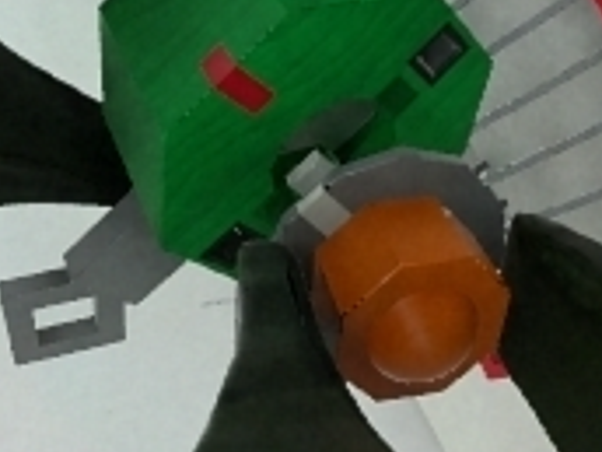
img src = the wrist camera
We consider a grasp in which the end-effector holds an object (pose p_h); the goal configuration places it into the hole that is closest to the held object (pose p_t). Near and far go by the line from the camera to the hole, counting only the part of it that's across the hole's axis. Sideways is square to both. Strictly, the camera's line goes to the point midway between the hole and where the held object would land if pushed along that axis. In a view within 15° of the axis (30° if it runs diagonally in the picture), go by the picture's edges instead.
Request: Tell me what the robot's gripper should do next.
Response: Tilt the object's back end 4 deg right and 20 deg away from the camera, pivoting on its leading end. Move the object 2 mm right and 3 mm toward the camera. Then slide it straight in.
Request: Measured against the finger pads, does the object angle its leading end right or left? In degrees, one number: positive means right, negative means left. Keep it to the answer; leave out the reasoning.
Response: 1
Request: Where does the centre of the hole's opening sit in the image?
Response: [335, 154]
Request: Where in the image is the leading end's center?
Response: [364, 216]
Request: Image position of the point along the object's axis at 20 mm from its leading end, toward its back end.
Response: [399, 285]
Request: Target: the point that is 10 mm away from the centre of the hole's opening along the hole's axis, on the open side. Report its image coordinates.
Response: [361, 191]
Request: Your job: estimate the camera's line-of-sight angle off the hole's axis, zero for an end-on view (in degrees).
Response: 53
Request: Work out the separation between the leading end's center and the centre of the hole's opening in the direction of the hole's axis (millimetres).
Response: 12
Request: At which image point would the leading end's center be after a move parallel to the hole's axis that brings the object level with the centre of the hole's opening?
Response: [331, 170]
